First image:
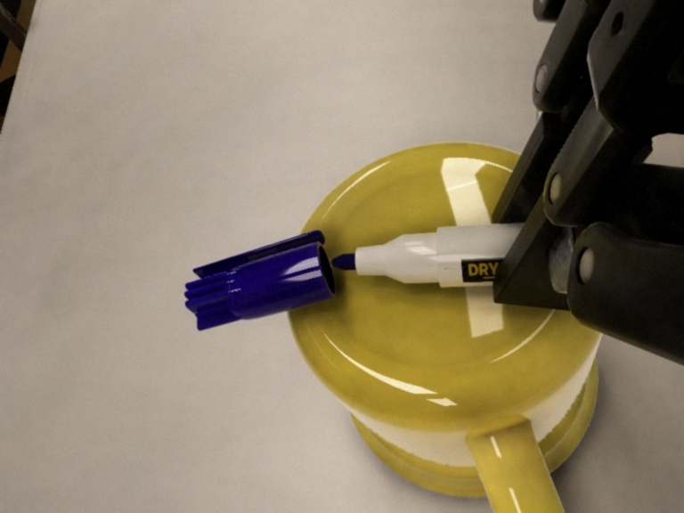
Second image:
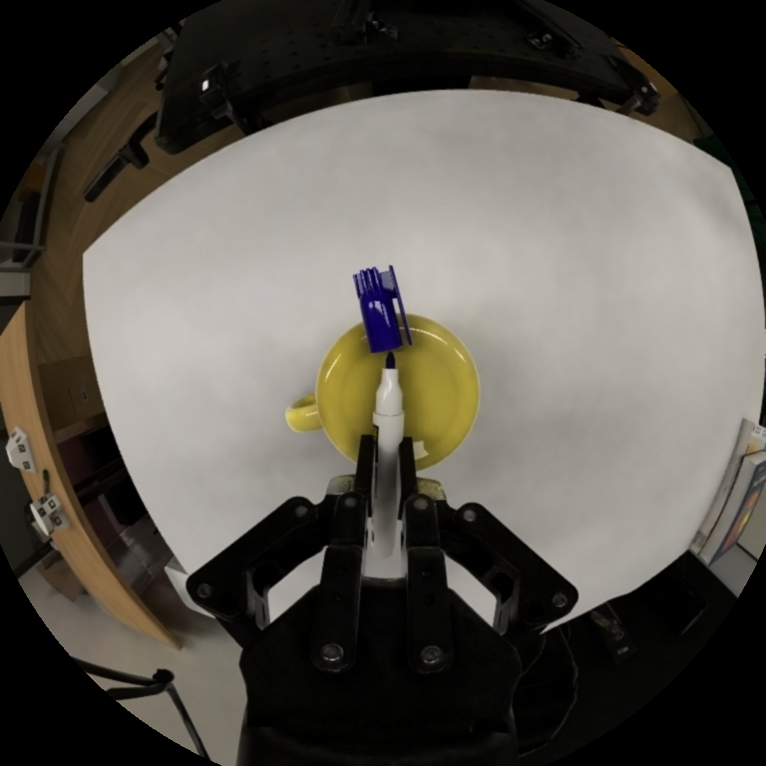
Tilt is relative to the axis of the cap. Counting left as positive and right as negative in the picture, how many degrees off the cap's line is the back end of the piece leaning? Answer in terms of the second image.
14.5°

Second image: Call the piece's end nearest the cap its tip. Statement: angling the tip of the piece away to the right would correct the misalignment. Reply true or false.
false

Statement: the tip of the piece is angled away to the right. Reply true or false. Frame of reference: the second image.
true

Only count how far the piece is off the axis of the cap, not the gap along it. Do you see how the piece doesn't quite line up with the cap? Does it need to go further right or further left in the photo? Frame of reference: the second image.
It needs to go further left.
